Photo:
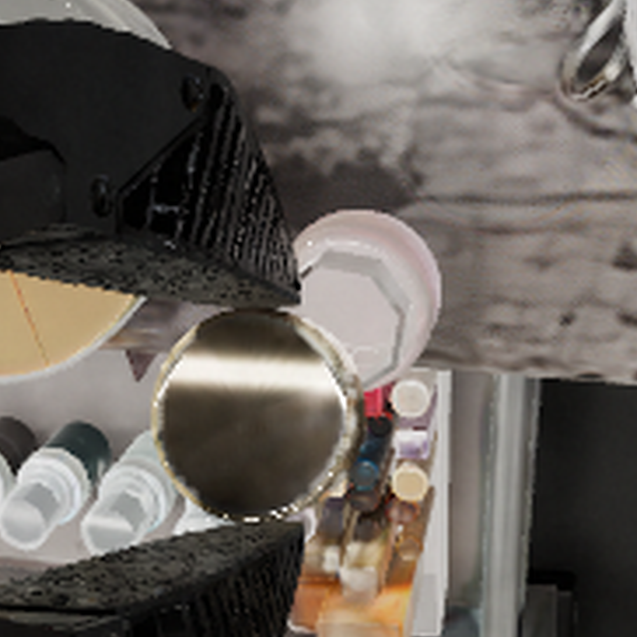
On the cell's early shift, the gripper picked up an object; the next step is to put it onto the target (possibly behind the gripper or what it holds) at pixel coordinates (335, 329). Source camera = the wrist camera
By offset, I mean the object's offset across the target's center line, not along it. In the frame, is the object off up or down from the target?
down
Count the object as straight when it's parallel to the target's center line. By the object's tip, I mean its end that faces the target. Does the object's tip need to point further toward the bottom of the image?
No
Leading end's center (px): (267, 414)
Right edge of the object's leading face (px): (367, 409)
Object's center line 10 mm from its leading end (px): (252, 415)
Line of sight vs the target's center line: 21°
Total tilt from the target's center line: 21°
